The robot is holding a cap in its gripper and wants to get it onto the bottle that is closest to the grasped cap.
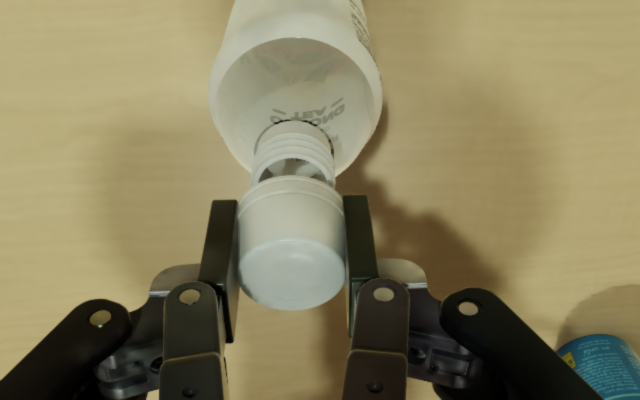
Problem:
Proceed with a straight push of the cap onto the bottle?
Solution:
No. Tilt the cap's tail end 8° towards the camera, pivoting on its leading end. Then slide it straight on.
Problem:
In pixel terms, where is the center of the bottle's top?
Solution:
(292, 188)
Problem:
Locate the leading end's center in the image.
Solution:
(291, 217)
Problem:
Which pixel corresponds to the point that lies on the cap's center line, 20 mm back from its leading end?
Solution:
(291, 268)
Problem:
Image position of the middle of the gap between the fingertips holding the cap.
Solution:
(292, 223)
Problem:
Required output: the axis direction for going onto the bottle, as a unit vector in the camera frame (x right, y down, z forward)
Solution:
[-0.02, -0.56, 0.83]
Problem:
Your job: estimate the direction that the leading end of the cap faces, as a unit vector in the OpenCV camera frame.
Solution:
[-0.03, -0.68, 0.74]
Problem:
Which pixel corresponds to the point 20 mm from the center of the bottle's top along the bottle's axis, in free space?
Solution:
(291, 226)
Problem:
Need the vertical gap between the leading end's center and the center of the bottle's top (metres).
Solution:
0.0152 m
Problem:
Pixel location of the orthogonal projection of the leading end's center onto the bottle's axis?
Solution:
(291, 216)
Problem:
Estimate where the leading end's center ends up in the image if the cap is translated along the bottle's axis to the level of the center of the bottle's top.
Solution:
(292, 188)
